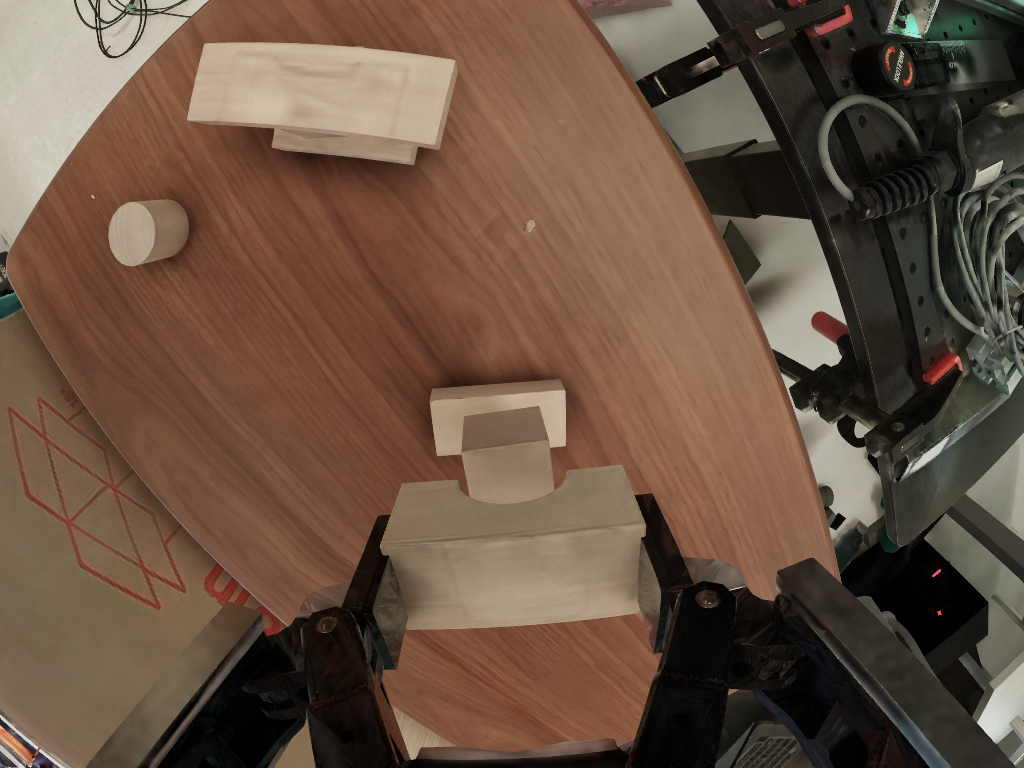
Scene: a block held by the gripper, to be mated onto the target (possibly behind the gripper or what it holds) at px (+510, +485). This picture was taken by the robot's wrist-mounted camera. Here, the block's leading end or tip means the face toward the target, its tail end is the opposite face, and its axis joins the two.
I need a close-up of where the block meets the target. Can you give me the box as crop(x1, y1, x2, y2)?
crop(310, 330, 690, 710)
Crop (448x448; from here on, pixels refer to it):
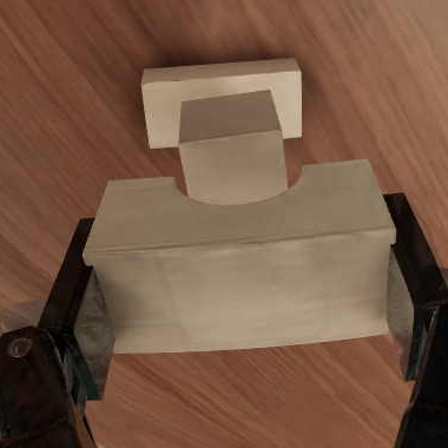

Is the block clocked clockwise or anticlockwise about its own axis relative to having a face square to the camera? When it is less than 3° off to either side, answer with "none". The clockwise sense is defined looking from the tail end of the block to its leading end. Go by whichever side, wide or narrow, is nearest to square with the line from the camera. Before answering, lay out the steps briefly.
Across its leading end, its midline runs from (119, 229) to (367, 209)
Square to the camera, that would run from (118, 221) to (367, 217)
So it's rolled about 4° anticlockwise
Answer: Anticlockwise

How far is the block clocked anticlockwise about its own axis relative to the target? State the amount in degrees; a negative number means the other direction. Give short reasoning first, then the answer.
Across its leading end, its midline runs from (119, 229) to (367, 209)
Matched to the target, that would run from (120, 232) to (367, 206)
So it's rolled about 2° clockwise
Answer: -2

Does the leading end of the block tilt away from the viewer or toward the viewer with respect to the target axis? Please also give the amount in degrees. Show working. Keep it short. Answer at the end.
Leading end at (242, 221)
20 mm back along its center line: (243, 274)
If it were straight, that would be at (249, 275)
The difference has a component of 1.7 px toward the viewer
At about 3.46 px/mm, that's 1.7 / 3.46 = 0.5 mm
Its tail end leans asin(0.5 / 20) = 1° that way, so its leading end points away from the viewer
Answer: Away, 1°

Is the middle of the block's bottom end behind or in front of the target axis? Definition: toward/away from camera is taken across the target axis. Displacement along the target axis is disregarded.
In front

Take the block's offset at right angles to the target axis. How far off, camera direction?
5.1 mm too close to the camera.
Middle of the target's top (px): (236, 182)
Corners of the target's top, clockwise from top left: (176, 143), (283, 128), (292, 217), (194, 231)
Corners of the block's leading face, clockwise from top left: (108, 179), (367, 157), (366, 255), (130, 274)
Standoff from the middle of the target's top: 26.1 mm
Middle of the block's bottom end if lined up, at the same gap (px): (243, 238)
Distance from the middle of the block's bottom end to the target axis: 5.1 mm
